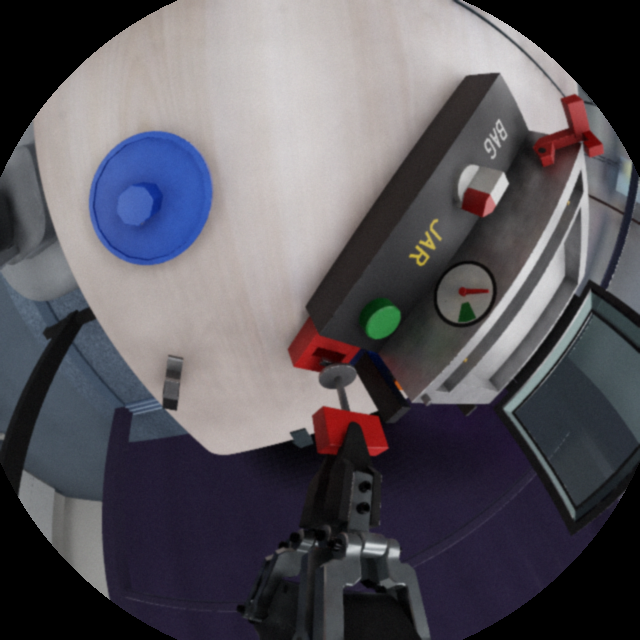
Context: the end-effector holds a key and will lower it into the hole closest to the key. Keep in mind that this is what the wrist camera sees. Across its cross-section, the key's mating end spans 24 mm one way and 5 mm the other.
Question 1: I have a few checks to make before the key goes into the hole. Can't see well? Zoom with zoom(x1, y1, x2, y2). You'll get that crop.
zoom(300, 340, 430, 470)
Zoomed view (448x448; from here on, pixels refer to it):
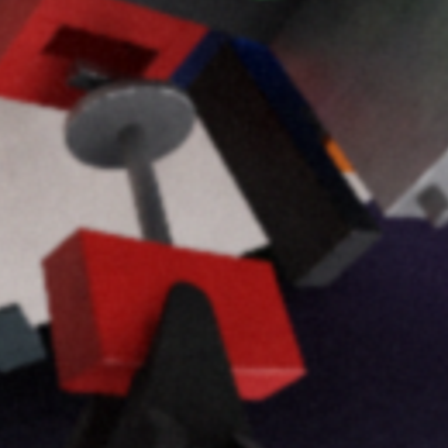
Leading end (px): (117, 75)
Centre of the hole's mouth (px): (103, 52)
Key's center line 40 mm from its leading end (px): (157, 241)
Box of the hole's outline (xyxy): [41, 25, 161, 76]
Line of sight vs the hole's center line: 49.7°
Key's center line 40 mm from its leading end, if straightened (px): (196, 229)
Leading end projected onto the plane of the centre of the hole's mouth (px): (109, 59)
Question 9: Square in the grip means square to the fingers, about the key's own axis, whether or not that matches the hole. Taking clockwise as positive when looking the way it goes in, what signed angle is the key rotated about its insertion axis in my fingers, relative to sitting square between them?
5.7°
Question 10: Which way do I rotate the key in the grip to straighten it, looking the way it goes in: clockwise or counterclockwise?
counterclockwise
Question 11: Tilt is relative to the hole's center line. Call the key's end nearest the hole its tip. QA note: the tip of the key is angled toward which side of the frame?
Right
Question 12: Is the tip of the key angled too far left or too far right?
Too far right
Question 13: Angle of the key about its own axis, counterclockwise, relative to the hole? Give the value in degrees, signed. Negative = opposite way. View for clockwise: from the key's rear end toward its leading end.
0.8
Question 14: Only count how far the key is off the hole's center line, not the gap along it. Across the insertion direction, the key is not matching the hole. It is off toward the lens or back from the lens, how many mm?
Back from the lens, 3 mm.
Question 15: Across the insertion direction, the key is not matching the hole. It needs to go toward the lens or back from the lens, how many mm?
Toward the lens, 3 mm.
